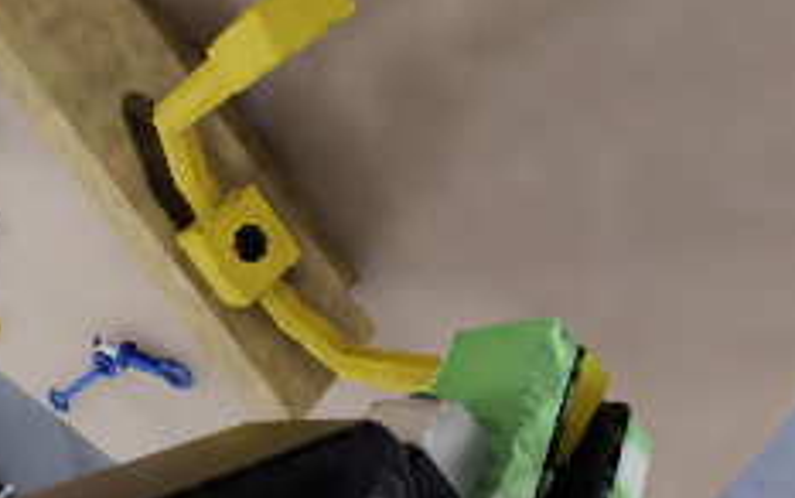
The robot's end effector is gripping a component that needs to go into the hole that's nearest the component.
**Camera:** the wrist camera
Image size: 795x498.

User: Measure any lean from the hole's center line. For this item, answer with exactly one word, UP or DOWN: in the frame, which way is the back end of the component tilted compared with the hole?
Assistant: DOWN
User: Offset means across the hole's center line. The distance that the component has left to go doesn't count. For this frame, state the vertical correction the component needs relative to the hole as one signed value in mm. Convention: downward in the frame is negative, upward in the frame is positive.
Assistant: +15 mm
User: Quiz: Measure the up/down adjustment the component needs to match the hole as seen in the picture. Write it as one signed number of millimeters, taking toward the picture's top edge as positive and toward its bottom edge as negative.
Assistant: +15 mm
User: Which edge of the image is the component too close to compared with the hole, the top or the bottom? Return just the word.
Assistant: bottom
